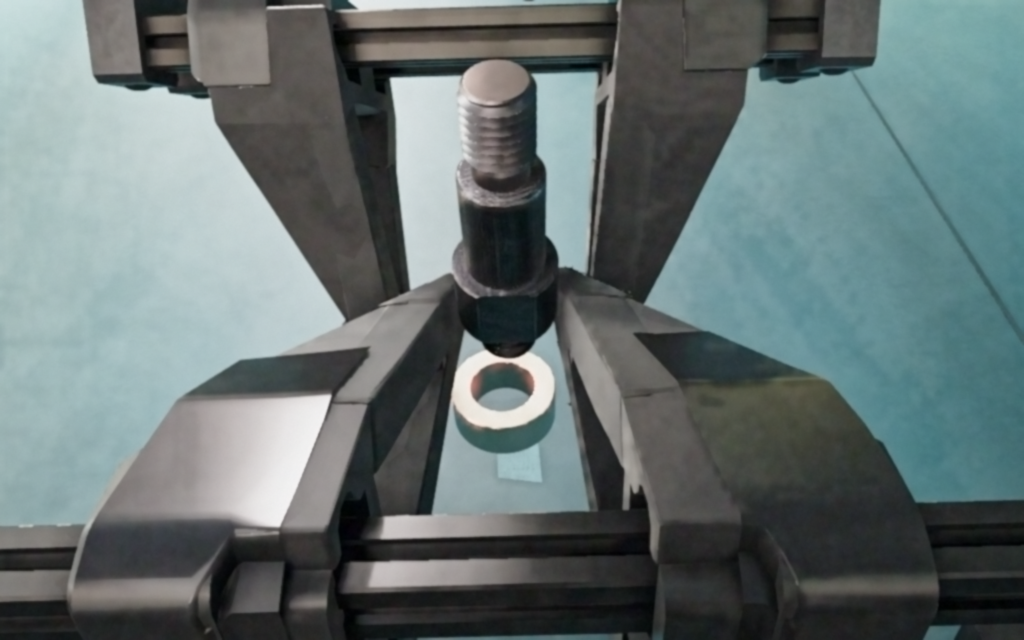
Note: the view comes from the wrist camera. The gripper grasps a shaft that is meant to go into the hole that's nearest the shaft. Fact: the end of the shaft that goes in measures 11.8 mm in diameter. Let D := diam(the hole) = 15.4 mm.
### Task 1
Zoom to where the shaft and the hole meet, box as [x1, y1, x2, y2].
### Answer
[330, 160, 750, 580]
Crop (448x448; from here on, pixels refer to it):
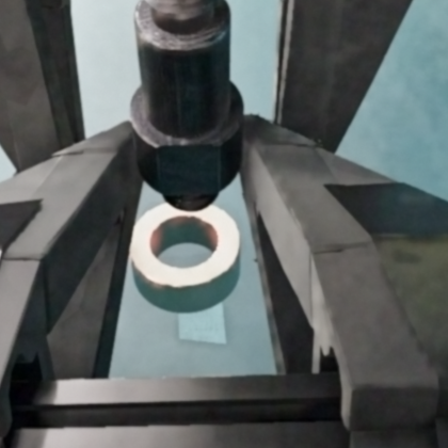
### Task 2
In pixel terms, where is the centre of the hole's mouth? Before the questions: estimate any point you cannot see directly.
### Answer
[184, 241]
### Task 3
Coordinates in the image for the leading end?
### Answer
[189, 191]
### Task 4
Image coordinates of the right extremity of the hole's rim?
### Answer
[218, 238]
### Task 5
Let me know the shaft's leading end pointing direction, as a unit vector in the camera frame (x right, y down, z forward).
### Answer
[0.02, 0.58, 0.81]
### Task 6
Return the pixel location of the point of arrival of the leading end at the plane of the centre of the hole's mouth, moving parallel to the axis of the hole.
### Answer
[194, 259]
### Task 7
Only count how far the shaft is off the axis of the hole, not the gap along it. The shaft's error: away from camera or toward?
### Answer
Toward the camera.
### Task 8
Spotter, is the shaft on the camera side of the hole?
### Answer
Yes
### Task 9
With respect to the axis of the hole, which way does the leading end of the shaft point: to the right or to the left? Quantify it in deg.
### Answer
0.7 deg left
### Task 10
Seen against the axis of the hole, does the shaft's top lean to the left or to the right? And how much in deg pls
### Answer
0.7 deg right
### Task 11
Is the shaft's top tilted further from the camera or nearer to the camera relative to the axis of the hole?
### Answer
Nearer
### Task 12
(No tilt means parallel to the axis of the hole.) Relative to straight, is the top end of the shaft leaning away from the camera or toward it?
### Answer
It leans 9.1 degrees toward the camera.
